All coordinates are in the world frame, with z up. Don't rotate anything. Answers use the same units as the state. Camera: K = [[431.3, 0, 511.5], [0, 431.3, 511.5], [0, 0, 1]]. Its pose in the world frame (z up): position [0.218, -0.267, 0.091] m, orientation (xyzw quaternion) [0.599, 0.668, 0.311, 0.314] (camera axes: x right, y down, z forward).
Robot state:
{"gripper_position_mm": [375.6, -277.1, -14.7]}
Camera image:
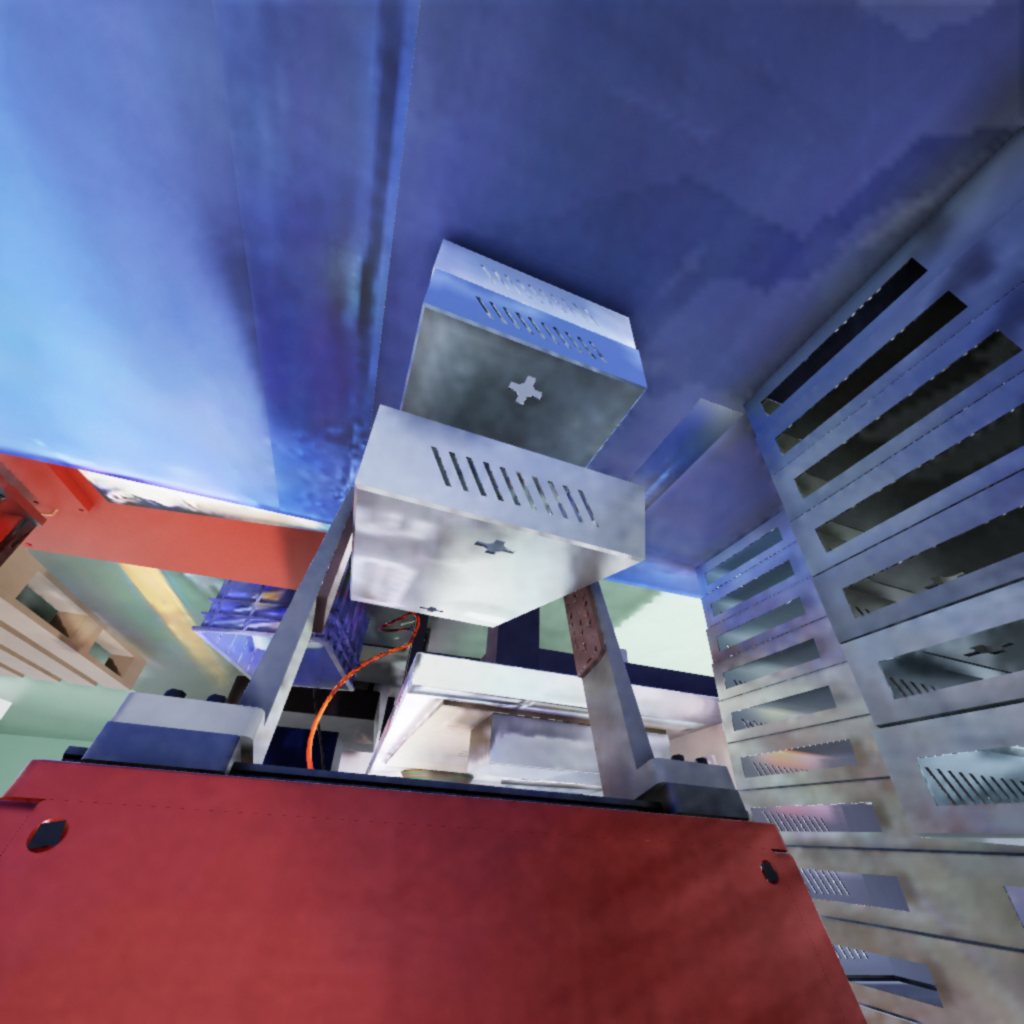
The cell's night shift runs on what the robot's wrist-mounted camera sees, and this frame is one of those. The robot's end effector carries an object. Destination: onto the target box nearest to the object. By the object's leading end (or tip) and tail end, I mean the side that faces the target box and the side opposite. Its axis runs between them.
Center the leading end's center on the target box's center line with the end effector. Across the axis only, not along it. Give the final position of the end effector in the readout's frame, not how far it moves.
[369.8, -272.5, -14.7]
